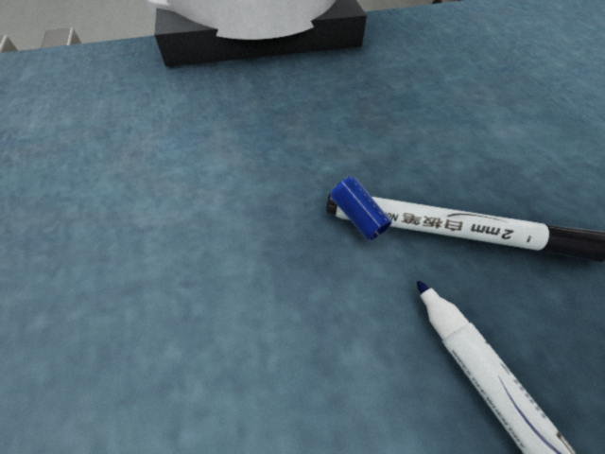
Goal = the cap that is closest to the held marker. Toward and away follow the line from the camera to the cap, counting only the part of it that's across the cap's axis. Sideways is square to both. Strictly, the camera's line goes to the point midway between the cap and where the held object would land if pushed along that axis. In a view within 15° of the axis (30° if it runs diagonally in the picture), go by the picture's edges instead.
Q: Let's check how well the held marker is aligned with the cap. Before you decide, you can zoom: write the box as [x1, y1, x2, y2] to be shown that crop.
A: [360, 210, 530, 380]
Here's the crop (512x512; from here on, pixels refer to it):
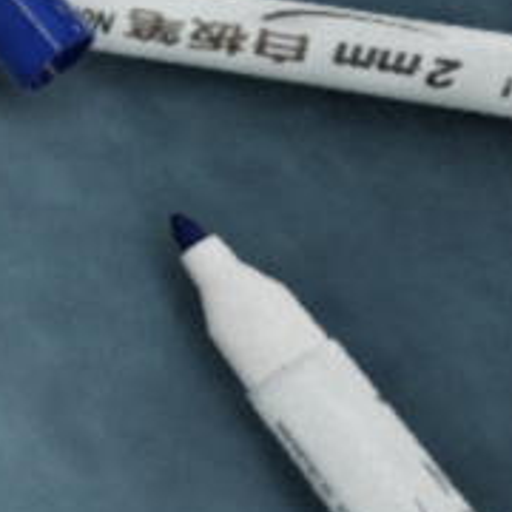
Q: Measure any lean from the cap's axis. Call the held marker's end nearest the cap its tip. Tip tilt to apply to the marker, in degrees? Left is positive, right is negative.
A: +3°
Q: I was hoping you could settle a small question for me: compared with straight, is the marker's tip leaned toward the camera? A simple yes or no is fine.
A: No
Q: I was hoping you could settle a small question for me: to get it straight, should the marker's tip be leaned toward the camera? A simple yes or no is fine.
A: Yes
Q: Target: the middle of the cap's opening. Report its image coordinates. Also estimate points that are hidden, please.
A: (60, 64)
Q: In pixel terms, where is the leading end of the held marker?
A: (173, 215)
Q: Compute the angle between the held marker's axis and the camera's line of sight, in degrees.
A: 78
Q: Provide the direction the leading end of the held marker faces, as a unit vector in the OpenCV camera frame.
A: [-0.44, -0.74, 0.51]
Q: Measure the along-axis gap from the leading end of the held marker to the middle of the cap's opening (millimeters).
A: 29.0
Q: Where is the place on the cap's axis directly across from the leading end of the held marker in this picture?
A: (182, 207)
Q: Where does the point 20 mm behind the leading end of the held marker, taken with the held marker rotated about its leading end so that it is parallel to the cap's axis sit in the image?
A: (266, 325)
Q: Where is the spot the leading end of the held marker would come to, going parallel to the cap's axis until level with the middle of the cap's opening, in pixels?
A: (53, 73)
